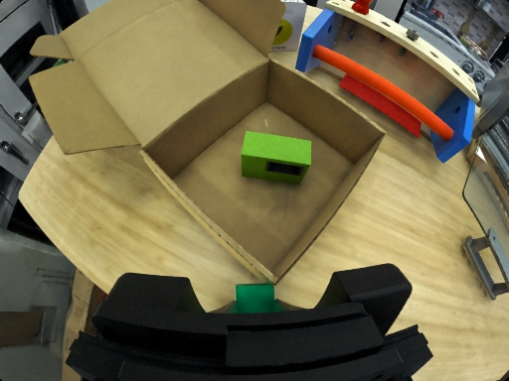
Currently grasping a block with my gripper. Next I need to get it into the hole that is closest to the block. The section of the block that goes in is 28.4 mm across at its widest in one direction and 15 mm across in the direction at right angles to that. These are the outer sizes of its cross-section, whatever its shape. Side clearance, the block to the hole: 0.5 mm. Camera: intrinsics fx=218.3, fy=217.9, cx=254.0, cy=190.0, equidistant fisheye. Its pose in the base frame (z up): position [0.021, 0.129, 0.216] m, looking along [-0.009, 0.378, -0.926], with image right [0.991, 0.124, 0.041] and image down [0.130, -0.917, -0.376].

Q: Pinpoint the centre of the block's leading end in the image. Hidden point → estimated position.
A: (253, 284)
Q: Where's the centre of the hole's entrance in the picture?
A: (284, 168)
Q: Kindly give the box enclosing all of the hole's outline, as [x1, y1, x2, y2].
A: [268, 162, 301, 174]
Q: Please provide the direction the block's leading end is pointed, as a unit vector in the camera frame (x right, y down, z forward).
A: [-0.03, -0.95, 0.32]
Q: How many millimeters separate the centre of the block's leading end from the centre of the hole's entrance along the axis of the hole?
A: 104.8 mm
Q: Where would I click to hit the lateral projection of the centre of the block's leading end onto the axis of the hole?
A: (270, 286)
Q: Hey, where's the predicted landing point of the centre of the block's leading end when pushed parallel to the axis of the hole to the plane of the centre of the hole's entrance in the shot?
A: (270, 163)
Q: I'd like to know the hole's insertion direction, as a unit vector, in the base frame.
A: [0.02, 1.00, 0.00]
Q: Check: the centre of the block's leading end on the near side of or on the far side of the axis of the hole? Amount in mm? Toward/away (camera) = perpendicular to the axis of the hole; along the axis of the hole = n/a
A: 7.6 mm to the near side
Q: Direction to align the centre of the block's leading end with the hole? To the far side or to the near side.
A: Far side
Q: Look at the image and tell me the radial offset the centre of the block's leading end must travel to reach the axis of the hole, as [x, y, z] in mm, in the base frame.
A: [14.0, -0.2, -6.4]
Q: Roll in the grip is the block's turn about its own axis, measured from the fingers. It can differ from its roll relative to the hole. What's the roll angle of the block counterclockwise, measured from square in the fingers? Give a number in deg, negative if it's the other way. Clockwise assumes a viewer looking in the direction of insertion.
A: -7
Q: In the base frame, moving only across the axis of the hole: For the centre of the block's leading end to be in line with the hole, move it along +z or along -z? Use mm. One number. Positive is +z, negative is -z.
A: -6.4
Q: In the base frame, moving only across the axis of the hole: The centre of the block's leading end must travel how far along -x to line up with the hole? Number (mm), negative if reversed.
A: -14.0
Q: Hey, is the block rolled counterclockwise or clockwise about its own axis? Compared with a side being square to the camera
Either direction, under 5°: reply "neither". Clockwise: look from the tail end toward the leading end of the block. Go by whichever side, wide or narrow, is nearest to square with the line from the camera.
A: Clockwise
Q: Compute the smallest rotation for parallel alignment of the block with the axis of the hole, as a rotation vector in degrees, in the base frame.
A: [-4, 0, -10]
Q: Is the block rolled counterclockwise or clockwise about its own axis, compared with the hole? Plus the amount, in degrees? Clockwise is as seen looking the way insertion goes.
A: 6° clockwise
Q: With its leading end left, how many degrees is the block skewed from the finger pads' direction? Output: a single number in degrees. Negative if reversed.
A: 0
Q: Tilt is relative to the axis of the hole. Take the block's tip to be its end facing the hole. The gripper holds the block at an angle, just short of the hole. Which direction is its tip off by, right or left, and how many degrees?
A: Left, 9 degrees
